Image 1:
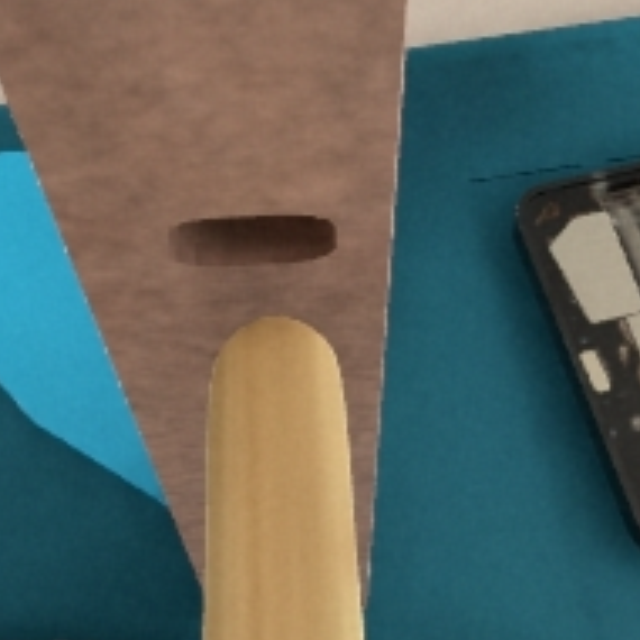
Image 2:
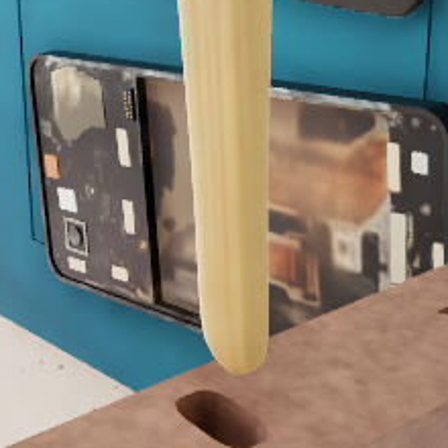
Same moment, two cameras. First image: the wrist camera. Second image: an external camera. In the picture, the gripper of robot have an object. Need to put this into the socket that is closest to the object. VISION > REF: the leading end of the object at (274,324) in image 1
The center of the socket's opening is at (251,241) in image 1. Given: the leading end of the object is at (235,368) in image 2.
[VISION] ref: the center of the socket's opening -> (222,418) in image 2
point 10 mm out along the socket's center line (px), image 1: (253,360)
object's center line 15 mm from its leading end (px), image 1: (279,507)
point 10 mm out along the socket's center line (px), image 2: (228,352)
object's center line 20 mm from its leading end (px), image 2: (230,235)
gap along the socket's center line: 5.8 mm
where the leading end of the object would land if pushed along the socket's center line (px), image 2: (231,405)
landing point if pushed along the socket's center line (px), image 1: (272,259)
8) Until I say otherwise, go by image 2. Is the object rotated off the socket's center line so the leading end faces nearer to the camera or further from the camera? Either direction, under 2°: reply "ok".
further
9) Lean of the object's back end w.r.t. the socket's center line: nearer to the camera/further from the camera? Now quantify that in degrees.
5° nearer
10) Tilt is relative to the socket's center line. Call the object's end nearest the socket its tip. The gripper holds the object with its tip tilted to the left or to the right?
The tip is tilted to the right.
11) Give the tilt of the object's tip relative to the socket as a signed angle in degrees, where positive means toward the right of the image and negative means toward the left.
+6°
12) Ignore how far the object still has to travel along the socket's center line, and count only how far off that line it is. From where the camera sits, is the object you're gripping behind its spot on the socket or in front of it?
Behind
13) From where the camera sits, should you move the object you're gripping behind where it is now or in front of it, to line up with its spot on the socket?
In front
